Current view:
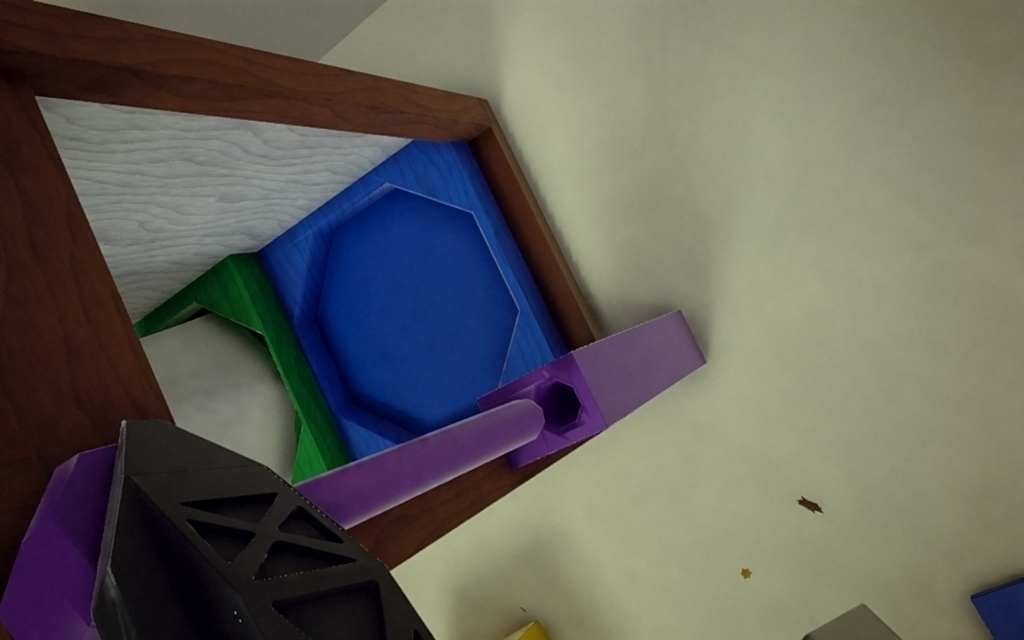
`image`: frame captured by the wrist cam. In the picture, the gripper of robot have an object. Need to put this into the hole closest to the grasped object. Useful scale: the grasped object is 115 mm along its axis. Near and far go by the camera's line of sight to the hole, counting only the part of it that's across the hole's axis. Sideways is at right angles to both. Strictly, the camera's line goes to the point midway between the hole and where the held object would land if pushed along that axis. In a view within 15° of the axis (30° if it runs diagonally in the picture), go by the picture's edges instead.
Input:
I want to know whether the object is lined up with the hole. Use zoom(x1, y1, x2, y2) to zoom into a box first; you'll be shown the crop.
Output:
zoom(390, 300, 590, 500)
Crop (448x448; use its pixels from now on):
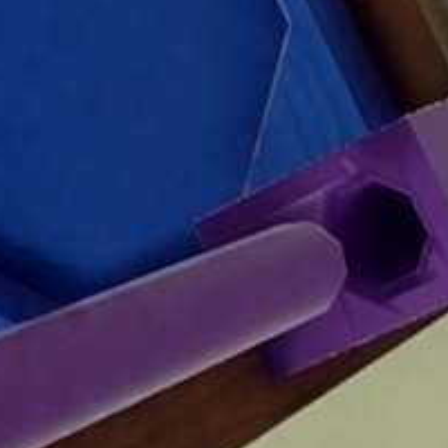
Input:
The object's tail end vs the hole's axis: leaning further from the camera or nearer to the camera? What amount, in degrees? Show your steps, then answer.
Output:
Leading end at [316, 261]
30 mm back along its center line: [152, 331]
If it were straight, that would be at [166, 337]
The difference has a component of 10.1 px further from the camera
At about 9.5 px/mm, that's 10.1 / 9.5 = 1.1 mm
Its tail end leans asin(1.1 / 30) = 2° that way, so its leading end points nearer to the camera
So: 2 deg further
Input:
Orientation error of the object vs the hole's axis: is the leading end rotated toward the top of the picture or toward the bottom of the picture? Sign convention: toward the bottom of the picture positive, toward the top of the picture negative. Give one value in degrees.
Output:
2
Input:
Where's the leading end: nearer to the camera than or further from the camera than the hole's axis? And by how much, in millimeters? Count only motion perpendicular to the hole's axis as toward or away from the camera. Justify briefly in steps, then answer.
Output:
Leading end at [316, 261], hole at [371, 236]
Gap along the axis ≈ 14.3 mm
Pushed straight in, it lands at [373, 232]
Its miss has a component of 4.0 px nearer to the camera
Scale that way ≈ 8.24 px/mm
Offset = 4.0 / 8.24 = 0.5 mm
So: 0.5 mm nearer
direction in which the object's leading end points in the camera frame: [0.50, -0.11, 0.86]
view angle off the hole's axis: 27 deg
